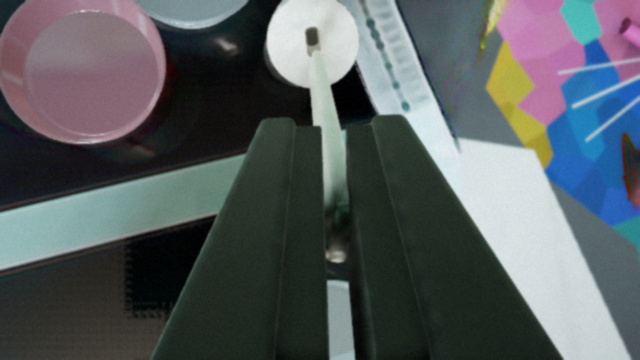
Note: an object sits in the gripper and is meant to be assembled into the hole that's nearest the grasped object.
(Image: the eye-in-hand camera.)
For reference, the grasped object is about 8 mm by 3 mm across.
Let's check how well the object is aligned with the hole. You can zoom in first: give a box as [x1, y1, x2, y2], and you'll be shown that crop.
[280, 0, 380, 100]
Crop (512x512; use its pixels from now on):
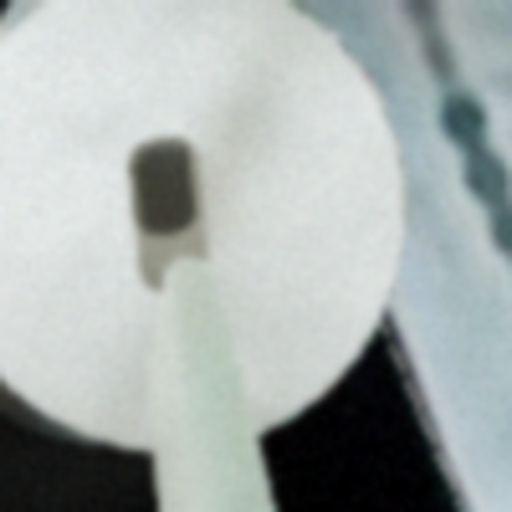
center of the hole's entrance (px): [169, 215]
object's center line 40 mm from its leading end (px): [208, 496]
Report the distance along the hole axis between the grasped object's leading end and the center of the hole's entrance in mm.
Unclear from nearly end-on: roughly 16 to 37 mm. A look from the side would help.
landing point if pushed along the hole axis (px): [172, 271]
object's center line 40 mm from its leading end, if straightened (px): [208, 477]
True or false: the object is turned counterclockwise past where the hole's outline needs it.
False
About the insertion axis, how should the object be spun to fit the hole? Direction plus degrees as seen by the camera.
CCW 16°
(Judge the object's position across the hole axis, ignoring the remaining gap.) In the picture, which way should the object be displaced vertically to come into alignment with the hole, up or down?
Up
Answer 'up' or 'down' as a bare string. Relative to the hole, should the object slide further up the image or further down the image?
up
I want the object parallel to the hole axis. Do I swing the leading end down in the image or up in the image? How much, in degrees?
down, 1 degree
